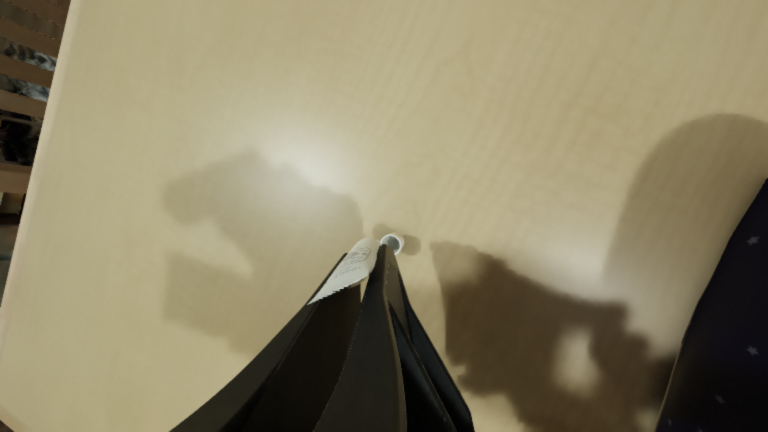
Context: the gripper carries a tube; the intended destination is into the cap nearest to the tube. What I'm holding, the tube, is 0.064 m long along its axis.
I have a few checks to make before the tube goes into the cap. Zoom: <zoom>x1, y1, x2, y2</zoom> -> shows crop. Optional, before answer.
<zoom>340, 180, 440, 280</zoom>
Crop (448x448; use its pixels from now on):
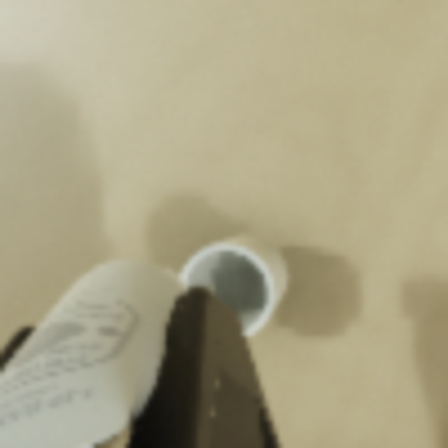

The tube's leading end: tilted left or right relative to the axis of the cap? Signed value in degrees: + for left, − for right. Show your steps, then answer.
Leading end at (160, 291)
50 mm back along its center line: (37, 432)
If it were straight, that would be at (23, 378)
The difference has a component of 12.5 px right
At about 10.89 px/mm, that's 12.5 / 10.89 = 1.1 mm
Its rear end leans asin(1.1 / 50) = 1° that way, so its leading end points left
Answer: 1

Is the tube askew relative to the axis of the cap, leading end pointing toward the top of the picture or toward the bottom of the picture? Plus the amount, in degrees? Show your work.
Leading end at (160, 291)
50 mm back along its center line: (37, 432)
If it were straight, that would be at (23, 378)
The difference has a component of 54.6 px toward the bottom of the picture
At about 11.35 px/mm, that's 54.6 / 11.35 = 4.8 mm
Its rear end leans asin(4.8 / 50) = 6° that way, so its leading end points toward the top of the picture
Answer: 6° up

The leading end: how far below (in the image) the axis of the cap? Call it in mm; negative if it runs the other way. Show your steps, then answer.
Leading end at (160, 291), cap at (226, 292)
Gap along the axis ≈ 31.0 mm
Pushed straight in, it lands at (209, 261)
Its miss has a component of 30.8 px toward the top of the picture
Scale that way ≈ 6.48 px/mm
Offset = 30.8 / 6.48 = 4.8 mm
Answer: -4.8

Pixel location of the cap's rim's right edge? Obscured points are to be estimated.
(267, 294)

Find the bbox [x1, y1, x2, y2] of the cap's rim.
[185, 251, 267, 334]

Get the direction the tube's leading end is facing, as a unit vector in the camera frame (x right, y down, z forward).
[0.19, -0.14, 0.97]
